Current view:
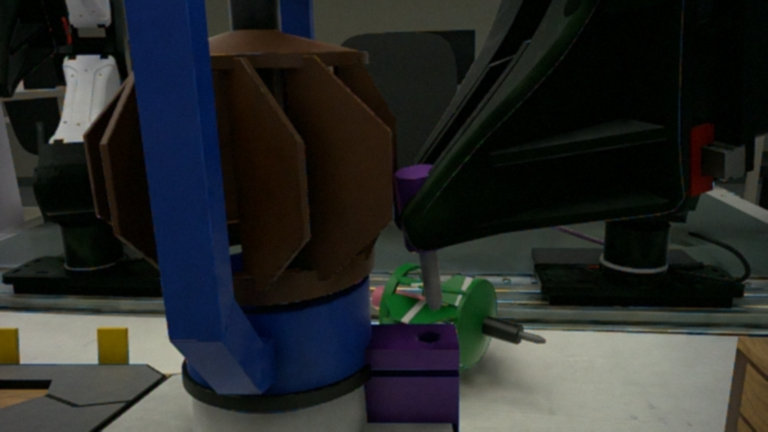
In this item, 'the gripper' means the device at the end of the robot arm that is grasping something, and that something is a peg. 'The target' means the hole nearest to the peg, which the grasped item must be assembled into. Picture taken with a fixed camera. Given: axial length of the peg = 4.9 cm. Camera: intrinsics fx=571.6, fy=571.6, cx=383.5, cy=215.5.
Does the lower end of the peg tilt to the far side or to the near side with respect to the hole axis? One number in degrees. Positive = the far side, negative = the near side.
+6
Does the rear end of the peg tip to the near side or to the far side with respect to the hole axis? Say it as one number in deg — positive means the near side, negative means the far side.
+6
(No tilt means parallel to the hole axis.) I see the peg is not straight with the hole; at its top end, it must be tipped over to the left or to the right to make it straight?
It must be tipped to the right.
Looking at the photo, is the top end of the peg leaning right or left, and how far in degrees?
Left, 6°
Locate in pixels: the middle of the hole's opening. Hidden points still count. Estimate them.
[428, 336]
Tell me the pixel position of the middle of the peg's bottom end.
[435, 308]
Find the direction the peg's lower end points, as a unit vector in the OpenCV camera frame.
[0.14, 0.93, 0.34]
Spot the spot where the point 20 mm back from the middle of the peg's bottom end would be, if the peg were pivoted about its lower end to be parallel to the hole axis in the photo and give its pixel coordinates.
[435, 252]
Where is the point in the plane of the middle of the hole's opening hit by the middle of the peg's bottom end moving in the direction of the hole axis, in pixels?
[435, 338]
